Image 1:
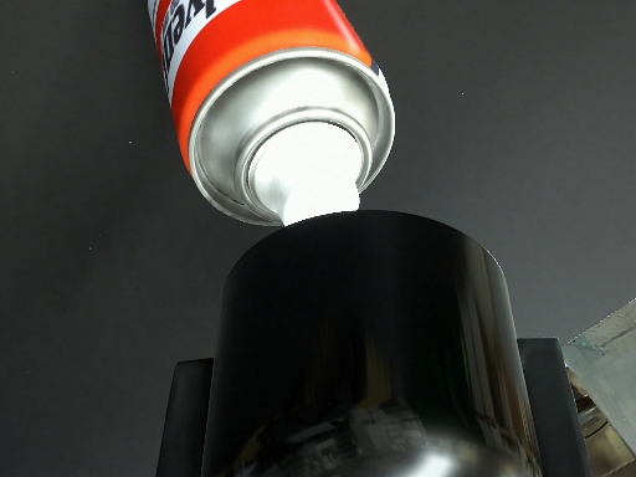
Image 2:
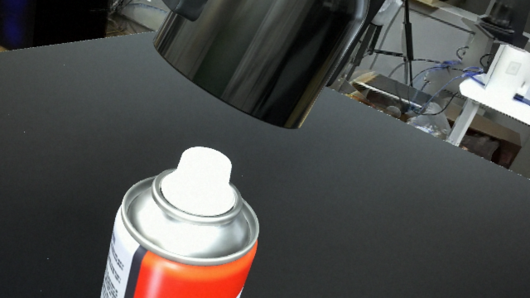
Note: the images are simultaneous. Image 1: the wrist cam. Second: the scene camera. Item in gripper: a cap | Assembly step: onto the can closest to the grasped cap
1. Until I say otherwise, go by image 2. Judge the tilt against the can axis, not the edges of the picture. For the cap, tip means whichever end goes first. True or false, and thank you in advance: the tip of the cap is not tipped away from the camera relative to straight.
True
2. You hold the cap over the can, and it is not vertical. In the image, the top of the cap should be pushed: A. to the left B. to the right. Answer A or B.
A
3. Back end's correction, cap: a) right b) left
b
